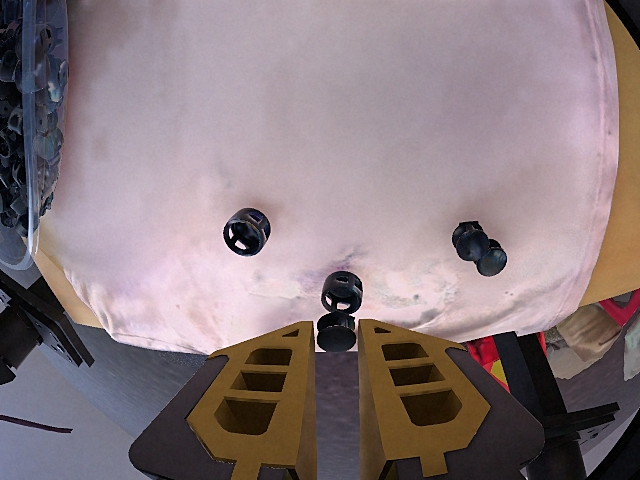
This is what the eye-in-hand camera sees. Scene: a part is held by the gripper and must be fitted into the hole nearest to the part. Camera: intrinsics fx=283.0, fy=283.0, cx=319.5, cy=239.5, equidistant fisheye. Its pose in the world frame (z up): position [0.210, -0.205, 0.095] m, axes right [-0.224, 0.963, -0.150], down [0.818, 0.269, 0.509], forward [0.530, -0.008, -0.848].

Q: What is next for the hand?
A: Swing the part's tail end 8° left, pivoting on its leading end. Move the part 0.7 mm right and 3.3 mm farther from the camera. Then guide it straight in.

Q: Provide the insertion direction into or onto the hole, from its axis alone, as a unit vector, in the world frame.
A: [0.00, 0.00, -1.00]

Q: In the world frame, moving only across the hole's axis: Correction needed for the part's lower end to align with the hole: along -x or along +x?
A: +x

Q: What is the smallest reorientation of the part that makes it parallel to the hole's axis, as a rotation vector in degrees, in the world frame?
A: [7, 2, 0]
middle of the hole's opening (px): (341, 302)
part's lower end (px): (336, 325)
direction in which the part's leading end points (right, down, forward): [0.02, -0.50, 0.86]
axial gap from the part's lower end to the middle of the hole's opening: 15.3 mm
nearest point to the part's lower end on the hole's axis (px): (337, 331)
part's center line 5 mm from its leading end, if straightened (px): (334, 335)
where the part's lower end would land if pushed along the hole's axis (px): (340, 295)
